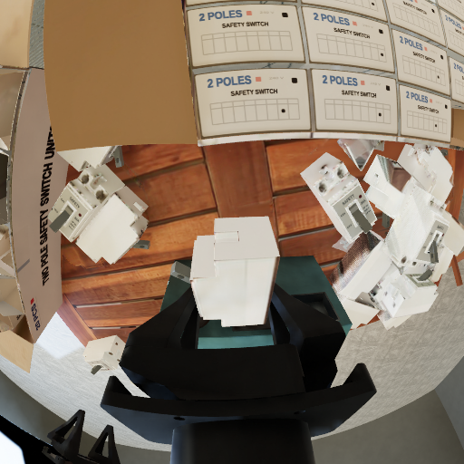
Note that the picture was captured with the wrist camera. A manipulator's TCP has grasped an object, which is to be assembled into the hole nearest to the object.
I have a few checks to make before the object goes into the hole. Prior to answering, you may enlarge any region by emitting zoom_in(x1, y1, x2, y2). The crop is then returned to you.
zoom_in(120, 160, 340, 380)
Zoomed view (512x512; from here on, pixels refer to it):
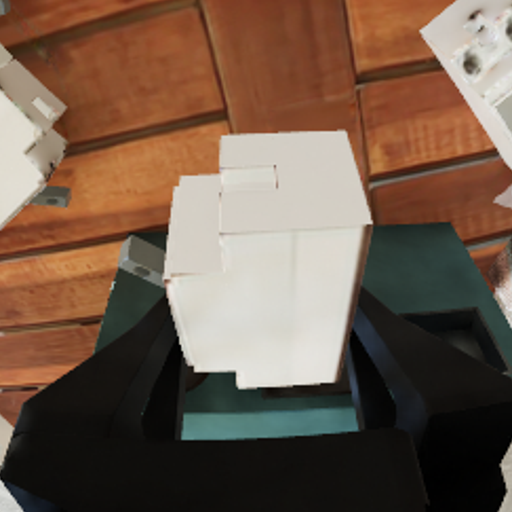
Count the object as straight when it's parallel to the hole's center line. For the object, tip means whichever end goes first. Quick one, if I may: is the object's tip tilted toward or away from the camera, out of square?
Away
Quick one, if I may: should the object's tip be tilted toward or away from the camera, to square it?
Toward
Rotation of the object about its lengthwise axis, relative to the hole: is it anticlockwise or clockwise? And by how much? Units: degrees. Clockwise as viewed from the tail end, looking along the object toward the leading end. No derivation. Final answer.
0°
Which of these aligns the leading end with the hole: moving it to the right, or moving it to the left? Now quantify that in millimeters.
Right, 9.6 mm
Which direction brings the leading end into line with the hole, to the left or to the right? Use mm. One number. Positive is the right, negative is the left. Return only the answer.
+9.6
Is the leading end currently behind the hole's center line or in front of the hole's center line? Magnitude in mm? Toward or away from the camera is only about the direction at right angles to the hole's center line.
In front, 2.9 mm
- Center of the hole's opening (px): (311, 355)
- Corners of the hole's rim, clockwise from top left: (262, 324), (350, 320), (367, 388), (267, 395)
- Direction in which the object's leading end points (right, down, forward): [0.03, 0.74, 0.68]
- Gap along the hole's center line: 8.9 mm
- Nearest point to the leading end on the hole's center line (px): (313, 338)
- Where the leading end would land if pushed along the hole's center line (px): (284, 360)
